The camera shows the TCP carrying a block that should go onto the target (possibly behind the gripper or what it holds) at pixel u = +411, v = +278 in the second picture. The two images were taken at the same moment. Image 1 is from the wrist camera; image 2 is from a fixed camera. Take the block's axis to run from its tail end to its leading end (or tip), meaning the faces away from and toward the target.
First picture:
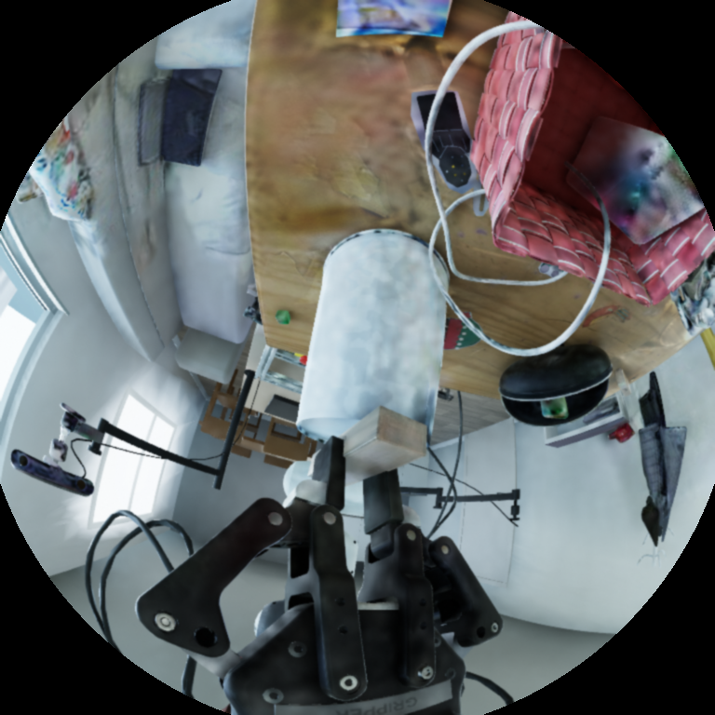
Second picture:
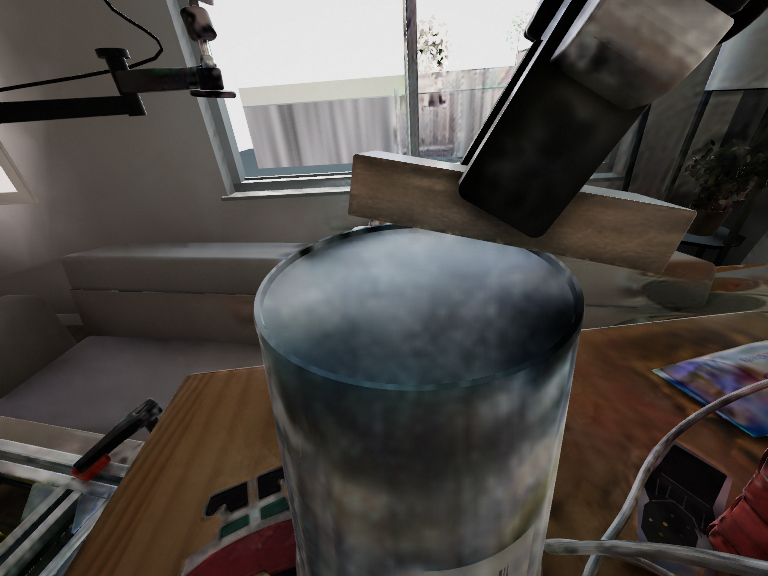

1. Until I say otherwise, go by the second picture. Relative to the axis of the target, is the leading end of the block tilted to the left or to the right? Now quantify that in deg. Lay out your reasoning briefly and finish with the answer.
Leading end at [490, 230]
10 mm back along its center line: [501, 194]
If it were straight, that would be at [494, 194]
The difference has a component of 7.5 px to the right
At about 4.02 px/mm, that's 7.5 / 4.02 = 1.9 mm
Its tail end leans asin(1.9 / 10) = 11° that way, so its leading end points to the left
So: 11° left
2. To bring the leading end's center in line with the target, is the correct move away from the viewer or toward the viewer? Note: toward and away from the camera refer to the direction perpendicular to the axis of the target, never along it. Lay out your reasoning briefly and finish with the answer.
The second picture: leading end at [490, 230], target at [411, 278]
The first picture: leading end at [359, 443], target at [362, 437]
Let g be the gap along the axis, d the offset away from the second picture's camera, and s the offset to the right in the second picture
s ≈ 20.9 mm
In the second picture it looks 12.5 mm out along the axis: 0.87 g + 0.48 d - 0.07 s = 12.5
In the first picture it looks -1.0 mm across the axis (right is positive): -0.89 d + 0.45 s = -1.0
Solving: g = 9.6 mm, d = 11.7 mm
So: toward
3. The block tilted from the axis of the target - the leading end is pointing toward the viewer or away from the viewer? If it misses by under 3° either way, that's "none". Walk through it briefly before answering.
Leading end at [490, 230]
10 mm back along its center line: [501, 194]
If it were straight, that would be at [494, 194]
The difference has a component of 1.1 px away from the viewer
At about 1.08 px/mm, that's 1.1 / 1.08 = 1.0 mm
Its tail end leans asin(1.0 / 10) = 6° that way, so its leading end points toward the viewer
So: toward
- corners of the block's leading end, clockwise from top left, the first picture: [312, 454], [380, 404], [427, 425], [347, 466]
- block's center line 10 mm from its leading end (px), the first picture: [356, 461]
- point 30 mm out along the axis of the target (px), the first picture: [355, 485]
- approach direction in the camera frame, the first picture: [0.15, -0.84, 0.51]
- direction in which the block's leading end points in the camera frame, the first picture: [0.16, -0.71, 0.68]
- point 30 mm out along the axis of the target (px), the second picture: [407, 162]
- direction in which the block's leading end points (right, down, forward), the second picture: [-0.14, 0.88, 0.45]
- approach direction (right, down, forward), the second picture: [0.07, 0.86, 0.51]
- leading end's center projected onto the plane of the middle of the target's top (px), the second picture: [487, 261]
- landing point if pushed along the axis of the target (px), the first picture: [362, 426]
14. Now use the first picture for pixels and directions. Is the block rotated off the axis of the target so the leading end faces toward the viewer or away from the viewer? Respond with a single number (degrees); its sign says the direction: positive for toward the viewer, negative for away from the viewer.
-12
